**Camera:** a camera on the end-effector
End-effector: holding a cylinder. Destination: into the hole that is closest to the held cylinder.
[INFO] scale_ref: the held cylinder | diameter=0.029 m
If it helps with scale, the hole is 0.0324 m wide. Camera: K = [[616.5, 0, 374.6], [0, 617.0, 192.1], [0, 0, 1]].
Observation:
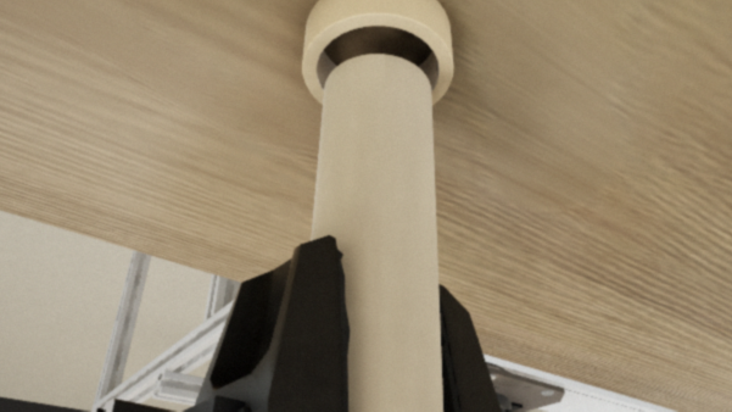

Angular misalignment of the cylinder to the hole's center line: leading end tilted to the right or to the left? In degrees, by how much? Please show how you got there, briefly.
Leading end at (377, 92)
50 mm back along its center line: (373, 255)
If it were straight, that would be at (376, 255)
The difference has a component of 3.2 px to the left
At about 4.41 px/mm, that's 3.2 / 4.41 = 0.7 mm
Its tail end leans asin(0.7 / 50) = 1° that way, so its leading end points to the right
So: Right, 1°
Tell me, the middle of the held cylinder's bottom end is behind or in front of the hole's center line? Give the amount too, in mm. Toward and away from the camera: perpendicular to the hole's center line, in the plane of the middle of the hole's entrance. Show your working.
Leading end at (377, 92), hole at (377, 74)
Gap along the axis ≈ 3.3 mm
Pushed straight in, it lands at (377, 83)
Its miss has a component of 9.6 px away from the viewer
Scale that way ≈ 2.62 px/mm
Offset = 9.6 / 2.62 = 3.7 mm
So: Behind, 3.7 mm
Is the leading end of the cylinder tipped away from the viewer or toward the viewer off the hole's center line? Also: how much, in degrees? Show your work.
If it were straight, the cylinder would be seen about 47° from end-on
It's seen about 47° from end-on
Its tail end leans 47 - 47 = 0°
So: 0°
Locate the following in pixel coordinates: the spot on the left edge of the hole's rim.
(316, 73)
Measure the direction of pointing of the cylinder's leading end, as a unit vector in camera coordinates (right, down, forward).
[0.02, -0.83, 0.56]
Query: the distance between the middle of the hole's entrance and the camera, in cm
17.0 cm
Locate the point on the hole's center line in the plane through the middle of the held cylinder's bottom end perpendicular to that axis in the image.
(377, 83)
